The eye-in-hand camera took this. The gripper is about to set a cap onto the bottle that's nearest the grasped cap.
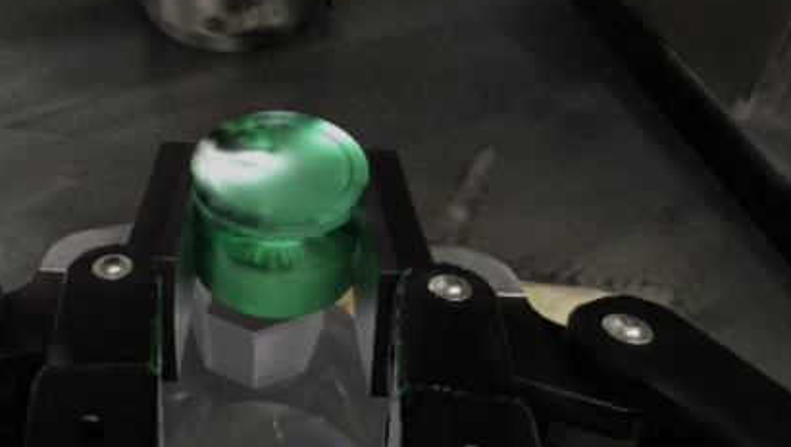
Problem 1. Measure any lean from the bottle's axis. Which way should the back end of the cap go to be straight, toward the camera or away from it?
Toward the camera, by 6.2°.
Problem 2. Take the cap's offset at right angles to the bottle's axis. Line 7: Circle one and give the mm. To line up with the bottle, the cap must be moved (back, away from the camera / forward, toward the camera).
Forward, toward the camera, 2.3 mm
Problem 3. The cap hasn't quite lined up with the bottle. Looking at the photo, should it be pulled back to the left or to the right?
It should be pulled back to the left.
